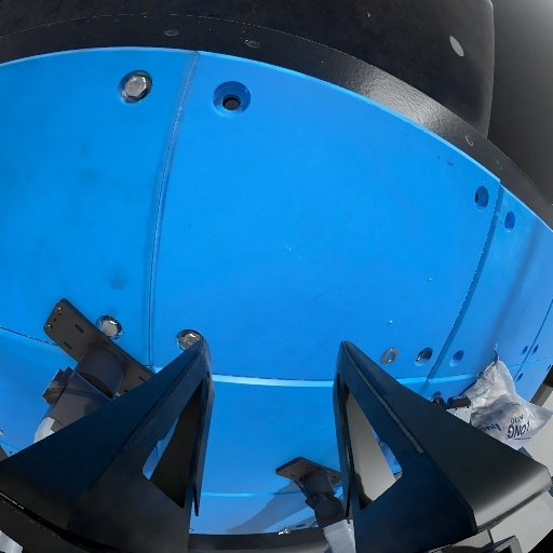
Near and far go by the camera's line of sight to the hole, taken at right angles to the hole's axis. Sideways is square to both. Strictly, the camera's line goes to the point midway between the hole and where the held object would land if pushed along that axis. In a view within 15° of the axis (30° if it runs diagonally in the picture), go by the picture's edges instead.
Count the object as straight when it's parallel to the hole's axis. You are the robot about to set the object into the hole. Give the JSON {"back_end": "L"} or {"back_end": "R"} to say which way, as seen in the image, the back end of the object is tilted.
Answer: {"back_end": "L"}
